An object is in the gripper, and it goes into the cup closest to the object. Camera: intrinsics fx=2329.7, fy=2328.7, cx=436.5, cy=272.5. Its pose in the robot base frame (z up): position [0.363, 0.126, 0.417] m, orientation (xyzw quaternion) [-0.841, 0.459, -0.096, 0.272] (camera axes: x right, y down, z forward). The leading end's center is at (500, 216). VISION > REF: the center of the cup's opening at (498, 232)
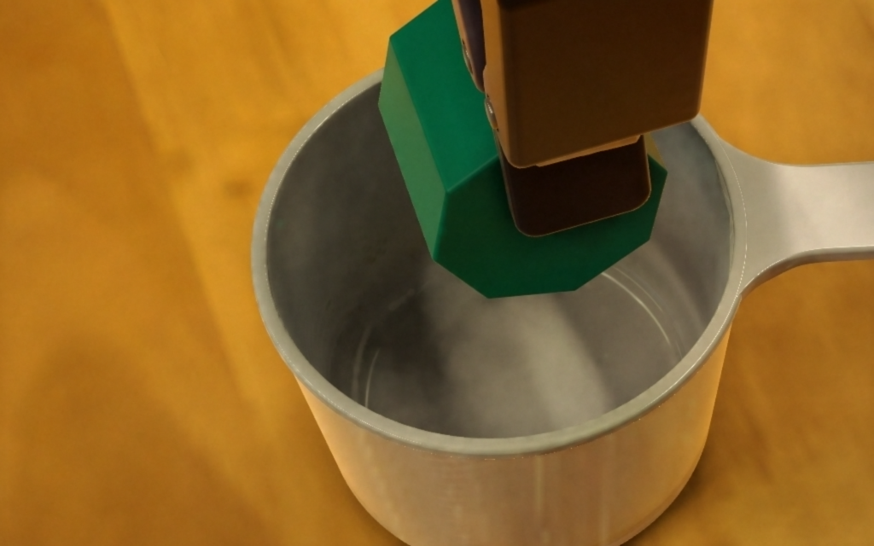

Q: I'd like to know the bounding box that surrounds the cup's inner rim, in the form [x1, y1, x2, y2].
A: [266, 49, 733, 437]
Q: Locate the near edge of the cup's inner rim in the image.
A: (522, 436)
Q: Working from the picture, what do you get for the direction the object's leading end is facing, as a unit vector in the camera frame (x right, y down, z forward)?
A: [-0.15, 0.68, 0.71]
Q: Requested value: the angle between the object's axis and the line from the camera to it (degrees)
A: 46
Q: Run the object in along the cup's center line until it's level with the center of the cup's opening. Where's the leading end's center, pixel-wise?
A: (503, 236)
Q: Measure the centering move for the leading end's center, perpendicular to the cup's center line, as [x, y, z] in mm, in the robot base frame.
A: [0.2, 1.1, 0.0]
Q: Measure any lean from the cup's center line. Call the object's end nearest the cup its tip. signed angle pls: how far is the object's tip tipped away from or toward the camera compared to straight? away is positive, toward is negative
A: -10°
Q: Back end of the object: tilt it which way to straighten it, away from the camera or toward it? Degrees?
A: Toward the camera, 10°
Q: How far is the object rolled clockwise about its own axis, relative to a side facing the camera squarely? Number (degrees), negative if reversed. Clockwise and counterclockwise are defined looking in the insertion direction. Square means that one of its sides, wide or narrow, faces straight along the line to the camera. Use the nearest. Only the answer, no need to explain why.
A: -26
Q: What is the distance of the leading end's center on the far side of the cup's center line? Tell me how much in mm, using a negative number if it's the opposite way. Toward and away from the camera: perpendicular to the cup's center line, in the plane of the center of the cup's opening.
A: -1
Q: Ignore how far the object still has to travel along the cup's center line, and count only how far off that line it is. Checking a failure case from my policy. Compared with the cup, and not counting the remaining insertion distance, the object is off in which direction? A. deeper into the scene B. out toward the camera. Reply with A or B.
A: B
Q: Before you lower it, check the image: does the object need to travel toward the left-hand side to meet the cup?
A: Yes
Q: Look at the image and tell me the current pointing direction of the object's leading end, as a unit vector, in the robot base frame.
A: [-0.29, 0.10, -0.95]
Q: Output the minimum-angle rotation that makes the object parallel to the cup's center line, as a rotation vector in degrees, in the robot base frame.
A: [-6, -17, 0]
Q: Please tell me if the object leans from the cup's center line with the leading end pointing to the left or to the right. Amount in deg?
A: 15° left
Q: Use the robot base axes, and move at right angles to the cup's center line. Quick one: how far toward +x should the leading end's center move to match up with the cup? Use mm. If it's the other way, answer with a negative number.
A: 0
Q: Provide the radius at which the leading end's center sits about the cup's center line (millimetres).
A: 1
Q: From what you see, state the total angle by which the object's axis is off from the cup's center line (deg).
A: 18
